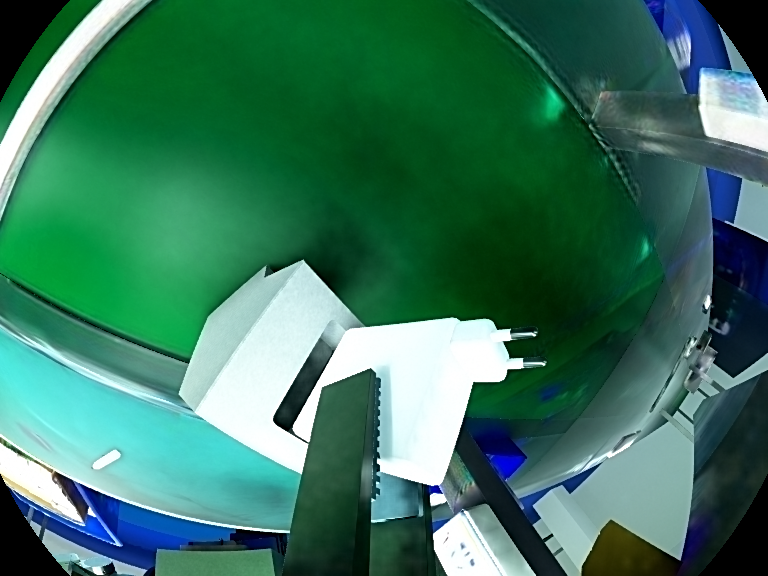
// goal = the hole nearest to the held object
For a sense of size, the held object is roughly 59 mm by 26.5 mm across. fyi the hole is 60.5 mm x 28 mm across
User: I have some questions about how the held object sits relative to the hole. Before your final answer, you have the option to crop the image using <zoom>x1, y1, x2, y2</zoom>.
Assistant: <zoom>260, 146, 690, 576</zoom>
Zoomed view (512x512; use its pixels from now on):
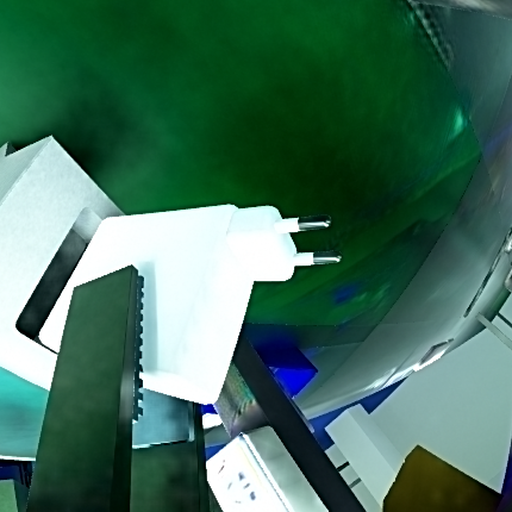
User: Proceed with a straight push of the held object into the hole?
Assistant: Not yet. Move the held object 0.0029 m up in the image and 0.0055 m toward the camera. Then slide it straight in.
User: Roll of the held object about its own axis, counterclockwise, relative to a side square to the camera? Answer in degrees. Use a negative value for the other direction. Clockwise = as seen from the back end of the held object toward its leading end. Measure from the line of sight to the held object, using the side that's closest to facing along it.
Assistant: -25
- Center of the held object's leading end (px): [90, 290]
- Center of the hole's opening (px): [74, 281]
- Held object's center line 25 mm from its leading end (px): [135, 296]
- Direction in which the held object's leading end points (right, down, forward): [-0.75, 0.16, 0.64]
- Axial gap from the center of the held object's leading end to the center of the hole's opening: 0.0047 m
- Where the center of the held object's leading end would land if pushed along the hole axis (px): [84, 289]
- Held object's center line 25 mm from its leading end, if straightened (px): [134, 296]
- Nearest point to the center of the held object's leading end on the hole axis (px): [81, 282]
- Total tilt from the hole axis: 1°
